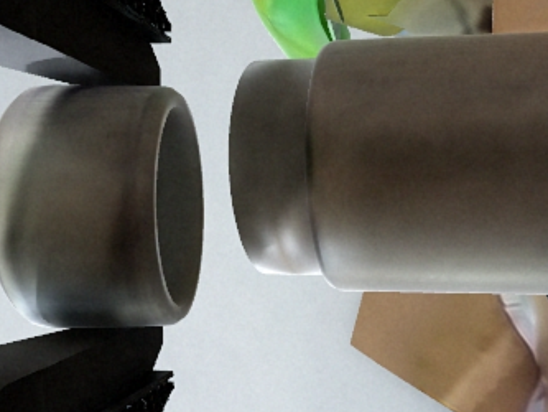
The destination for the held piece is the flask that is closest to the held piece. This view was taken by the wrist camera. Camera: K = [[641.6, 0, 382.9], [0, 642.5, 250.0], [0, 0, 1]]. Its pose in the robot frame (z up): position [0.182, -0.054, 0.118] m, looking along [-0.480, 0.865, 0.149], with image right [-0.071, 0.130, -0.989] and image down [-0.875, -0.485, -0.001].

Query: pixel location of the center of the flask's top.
(266, 169)
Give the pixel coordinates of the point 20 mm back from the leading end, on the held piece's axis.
(104, 206)
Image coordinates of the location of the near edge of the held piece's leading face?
(150, 212)
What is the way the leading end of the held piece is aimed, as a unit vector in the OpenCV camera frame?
[1.00, 0.00, 0.09]
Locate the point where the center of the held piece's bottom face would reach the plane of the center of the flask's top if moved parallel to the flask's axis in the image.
(267, 206)
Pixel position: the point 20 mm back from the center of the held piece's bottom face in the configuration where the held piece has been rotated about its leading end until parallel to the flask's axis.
(112, 207)
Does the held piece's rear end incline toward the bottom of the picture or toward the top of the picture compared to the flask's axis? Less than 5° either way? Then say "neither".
neither
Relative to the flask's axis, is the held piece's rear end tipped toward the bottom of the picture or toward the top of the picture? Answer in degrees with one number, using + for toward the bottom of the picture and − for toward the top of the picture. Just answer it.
-1
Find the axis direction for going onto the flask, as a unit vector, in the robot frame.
[0.00, 0.00, -1.00]
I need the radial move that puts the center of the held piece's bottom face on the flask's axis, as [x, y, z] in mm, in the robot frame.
[8.6, 4.2, 0.0]
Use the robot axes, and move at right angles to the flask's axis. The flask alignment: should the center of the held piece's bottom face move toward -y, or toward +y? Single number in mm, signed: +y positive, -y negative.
+4
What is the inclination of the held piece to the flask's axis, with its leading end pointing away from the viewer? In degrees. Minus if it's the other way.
+13
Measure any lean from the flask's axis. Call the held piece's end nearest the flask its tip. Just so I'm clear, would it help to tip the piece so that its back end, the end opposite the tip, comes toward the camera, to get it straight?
No
